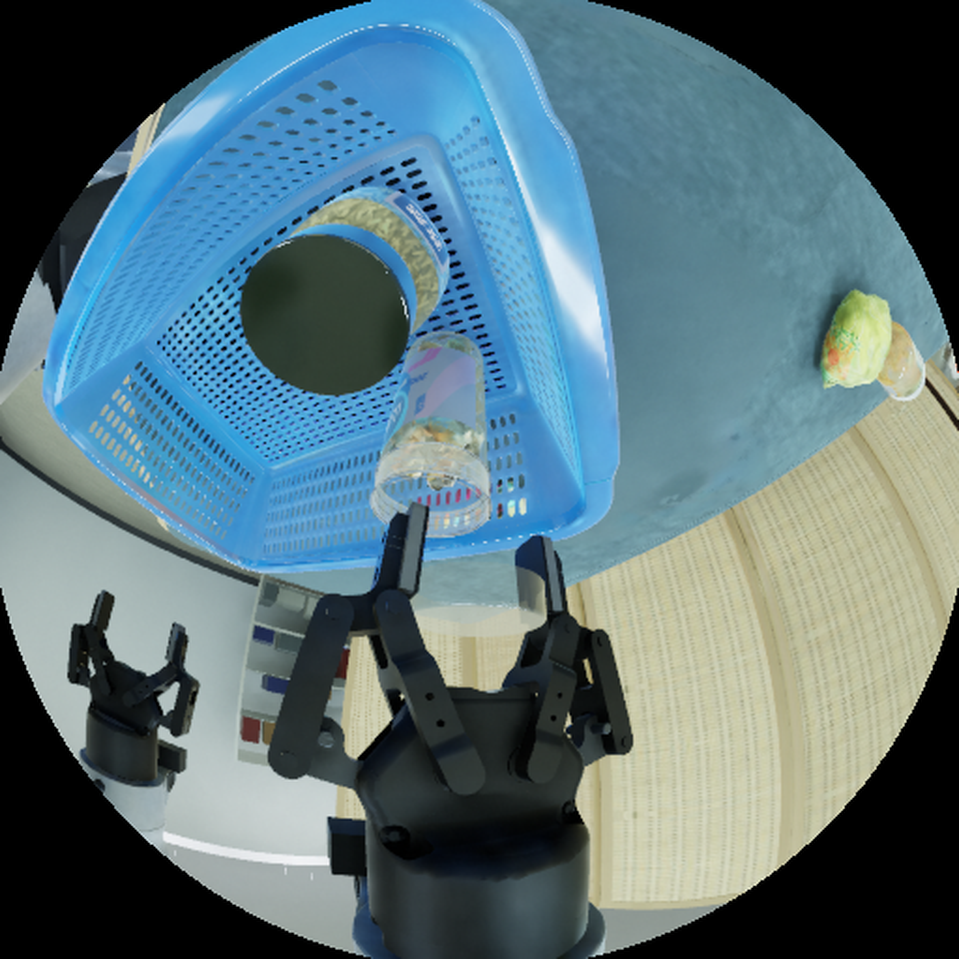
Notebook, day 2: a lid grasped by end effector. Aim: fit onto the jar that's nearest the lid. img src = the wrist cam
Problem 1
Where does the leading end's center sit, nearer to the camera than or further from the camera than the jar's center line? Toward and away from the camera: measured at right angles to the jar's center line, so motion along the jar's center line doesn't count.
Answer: further
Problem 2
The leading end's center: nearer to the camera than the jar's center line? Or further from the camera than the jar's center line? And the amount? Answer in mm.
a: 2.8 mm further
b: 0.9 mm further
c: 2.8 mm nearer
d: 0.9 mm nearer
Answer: a
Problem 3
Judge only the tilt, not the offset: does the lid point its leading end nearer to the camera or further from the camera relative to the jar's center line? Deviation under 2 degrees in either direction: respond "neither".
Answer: neither
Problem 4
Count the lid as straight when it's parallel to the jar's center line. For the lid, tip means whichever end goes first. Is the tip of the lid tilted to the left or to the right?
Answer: The tip is tilted to the right.
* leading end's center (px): (476, 588)
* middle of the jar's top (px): (430, 509)
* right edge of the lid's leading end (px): (542, 590)
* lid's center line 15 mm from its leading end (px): (475, 624)
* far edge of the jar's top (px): (432, 538)
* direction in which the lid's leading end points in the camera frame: [0.02, -0.79, 0.61]
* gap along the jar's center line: 35.1 mm
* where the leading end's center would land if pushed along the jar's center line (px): (475, 514)
